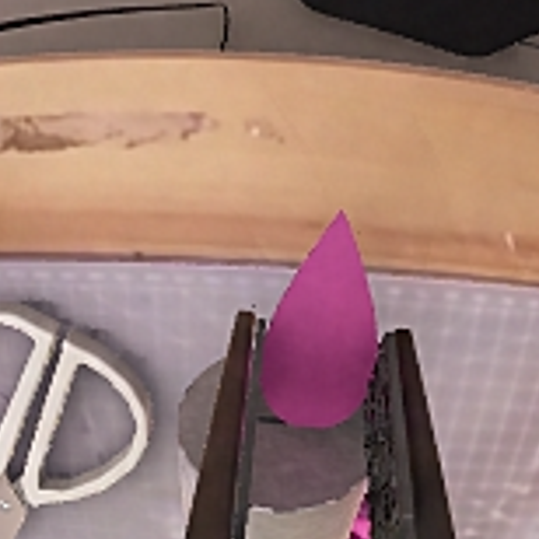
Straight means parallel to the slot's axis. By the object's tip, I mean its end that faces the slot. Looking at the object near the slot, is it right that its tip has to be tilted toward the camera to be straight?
No

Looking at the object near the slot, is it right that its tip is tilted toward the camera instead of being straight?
Yes

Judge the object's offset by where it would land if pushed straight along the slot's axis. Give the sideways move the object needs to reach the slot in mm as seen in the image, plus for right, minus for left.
-7 mm

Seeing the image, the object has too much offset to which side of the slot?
The right

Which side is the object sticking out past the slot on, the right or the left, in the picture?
right

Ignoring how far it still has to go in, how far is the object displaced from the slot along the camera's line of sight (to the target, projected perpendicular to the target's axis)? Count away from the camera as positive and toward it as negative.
-2 mm

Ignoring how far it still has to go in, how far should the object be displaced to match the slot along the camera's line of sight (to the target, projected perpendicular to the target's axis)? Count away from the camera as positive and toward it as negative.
+2 mm
